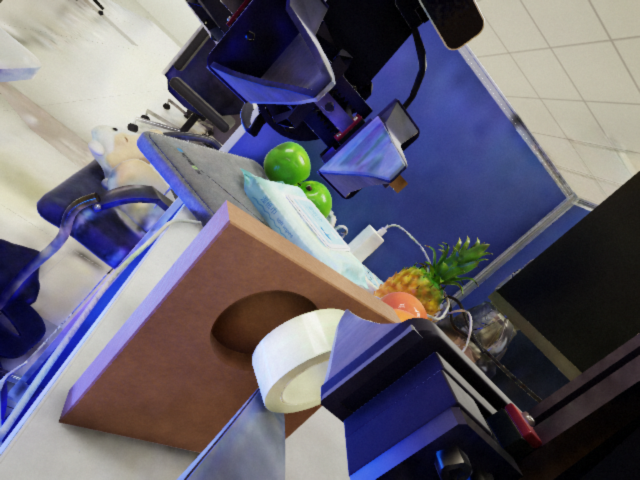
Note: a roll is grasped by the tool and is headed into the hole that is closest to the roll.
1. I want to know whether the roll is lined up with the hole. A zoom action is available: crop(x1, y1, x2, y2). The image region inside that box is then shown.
crop(150, 210, 410, 470)
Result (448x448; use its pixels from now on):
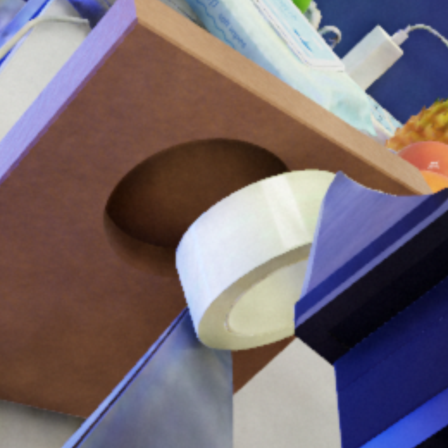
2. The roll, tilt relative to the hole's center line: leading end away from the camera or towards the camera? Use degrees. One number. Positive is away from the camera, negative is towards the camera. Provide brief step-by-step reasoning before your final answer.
If it were straight, the roll would be seen about 48° from end-on
It's seen about 62° from end-on
Its rear end leans 62 - 48 = 14° away from the camera, so its leading end points towards the camera
=> -14
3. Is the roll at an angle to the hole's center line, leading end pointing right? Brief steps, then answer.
Leading end at (267, 229)
10 mm back along its center line: (282, 264)
If it were straight, that would be at (277, 261)
The difference has a component of 4.9 px right
At about 4.32 px/mm, that's 4.9 / 4.32 = 1.1 mm
Its rear end leans asin(1.1 / 10) = 6° that way, so its leading end points left
=> no
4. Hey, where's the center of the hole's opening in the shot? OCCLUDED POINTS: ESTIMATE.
(203, 212)
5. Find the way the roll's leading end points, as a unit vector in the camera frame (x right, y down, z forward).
[-0.39, -0.66, 0.64]
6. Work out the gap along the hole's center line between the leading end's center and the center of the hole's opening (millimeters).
12.3
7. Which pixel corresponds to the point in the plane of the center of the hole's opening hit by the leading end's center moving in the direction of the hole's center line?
(256, 194)
